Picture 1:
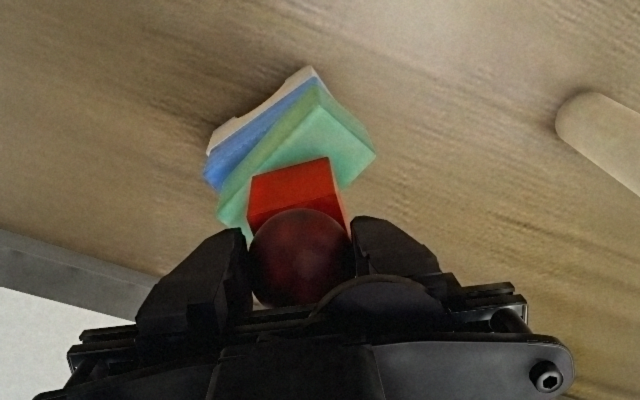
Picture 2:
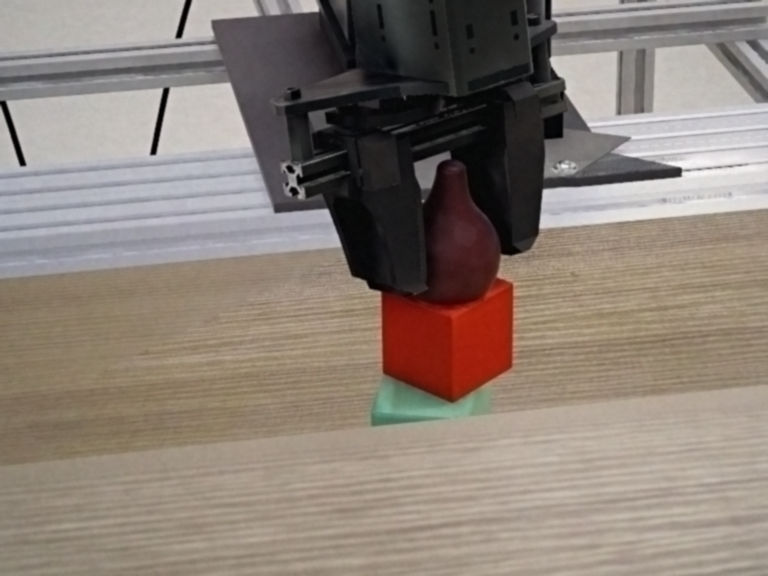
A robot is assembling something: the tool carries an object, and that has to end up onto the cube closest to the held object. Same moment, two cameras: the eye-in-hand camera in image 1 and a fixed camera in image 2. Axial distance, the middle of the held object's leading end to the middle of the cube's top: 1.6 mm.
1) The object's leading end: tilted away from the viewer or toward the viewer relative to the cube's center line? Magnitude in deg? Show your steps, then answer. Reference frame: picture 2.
If it were straight, the object would be seen about 64° from end-on
It's seen about 60° from end-on
Its rear end leans 64 - 60 = 4° toward the viewer, so its leading end points away from the viewer
Answer: 4 degrees away

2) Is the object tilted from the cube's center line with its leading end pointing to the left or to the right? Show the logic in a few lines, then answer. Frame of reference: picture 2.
Leading end at [444, 281]
30 mm back along its center line: [449, 192]
If it were straight, that would be at [443, 189]
The difference has a component of 6.1 px to the right
At about 3.43 px/mm, that's 6.1 / 3.43 = 1.8 mm
Its rear end leans asin(1.8 / 30) = 3° that way, so its leading end points to the left
Answer: left

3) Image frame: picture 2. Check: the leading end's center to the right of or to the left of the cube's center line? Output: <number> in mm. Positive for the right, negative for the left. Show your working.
Leading end at [444, 281], cube at [446, 285]
Gap along the axis ≈ 1.6 mm
Pushed straight on, it lands at [444, 286]
Its miss has a component of 1.9 px to the left
Scale that way ≈ 3.36 px/mm
Offset = 1.9 / 3.36 = 0.6 mm
Answer: -0.6
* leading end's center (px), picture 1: [300, 245]
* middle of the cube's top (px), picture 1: [302, 242]
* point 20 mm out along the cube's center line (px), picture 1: [304, 281]
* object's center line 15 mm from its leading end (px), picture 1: [302, 277]
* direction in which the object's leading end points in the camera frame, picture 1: [-0.07, -0.55, 0.83]
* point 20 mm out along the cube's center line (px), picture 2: [445, 224]
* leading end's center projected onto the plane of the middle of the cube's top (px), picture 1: [300, 242]

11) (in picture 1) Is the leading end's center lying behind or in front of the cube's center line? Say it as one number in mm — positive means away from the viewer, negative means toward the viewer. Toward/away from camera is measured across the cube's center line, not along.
-0.1
